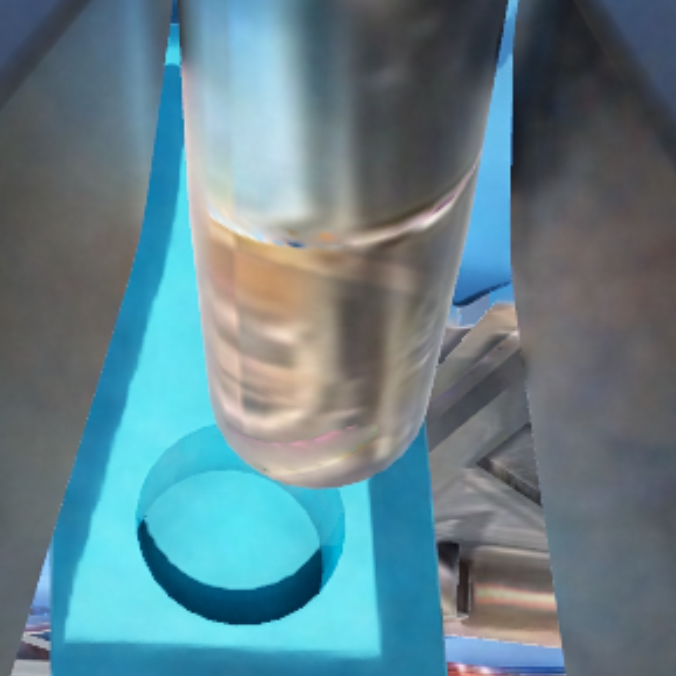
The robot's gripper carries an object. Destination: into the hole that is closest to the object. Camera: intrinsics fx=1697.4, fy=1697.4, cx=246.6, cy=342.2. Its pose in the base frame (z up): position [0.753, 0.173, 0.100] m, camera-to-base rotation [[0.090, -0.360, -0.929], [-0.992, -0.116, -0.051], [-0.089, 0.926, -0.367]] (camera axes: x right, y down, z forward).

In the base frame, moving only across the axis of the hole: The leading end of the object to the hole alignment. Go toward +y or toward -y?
+y
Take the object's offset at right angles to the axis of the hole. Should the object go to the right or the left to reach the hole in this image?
The left
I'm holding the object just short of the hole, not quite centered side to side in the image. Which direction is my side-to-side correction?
Leftward.
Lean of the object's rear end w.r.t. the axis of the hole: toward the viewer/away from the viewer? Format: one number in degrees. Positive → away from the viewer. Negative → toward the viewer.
1
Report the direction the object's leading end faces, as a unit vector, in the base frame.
[-0.99, -0.11, 0.05]
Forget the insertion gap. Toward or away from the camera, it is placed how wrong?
Too far away from the camera
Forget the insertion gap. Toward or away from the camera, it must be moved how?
Toward the camera
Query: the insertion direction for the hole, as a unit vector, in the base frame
[-1.00, 0.00, 0.00]
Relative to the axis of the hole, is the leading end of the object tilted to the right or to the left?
right
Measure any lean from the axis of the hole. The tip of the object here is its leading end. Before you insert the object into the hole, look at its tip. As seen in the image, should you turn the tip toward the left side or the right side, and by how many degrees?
The left side, 7 degrees
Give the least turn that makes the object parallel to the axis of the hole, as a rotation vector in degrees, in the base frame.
[0, -3, -6]
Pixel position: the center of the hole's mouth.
[241, 521]
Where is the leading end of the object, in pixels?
[318, 392]
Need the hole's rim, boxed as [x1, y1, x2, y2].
[135, 421, 345, 625]
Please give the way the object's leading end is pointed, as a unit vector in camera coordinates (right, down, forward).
[0.01, 0.42, 0.91]
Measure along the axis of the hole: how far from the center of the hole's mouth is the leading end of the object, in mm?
29.9 mm
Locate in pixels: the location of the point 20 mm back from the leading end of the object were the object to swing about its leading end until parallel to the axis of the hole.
[356, 294]
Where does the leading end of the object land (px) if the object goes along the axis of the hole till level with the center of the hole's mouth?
[277, 497]
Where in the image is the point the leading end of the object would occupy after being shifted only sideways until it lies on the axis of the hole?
[274, 420]
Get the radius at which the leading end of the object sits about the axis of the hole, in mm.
4.2 mm
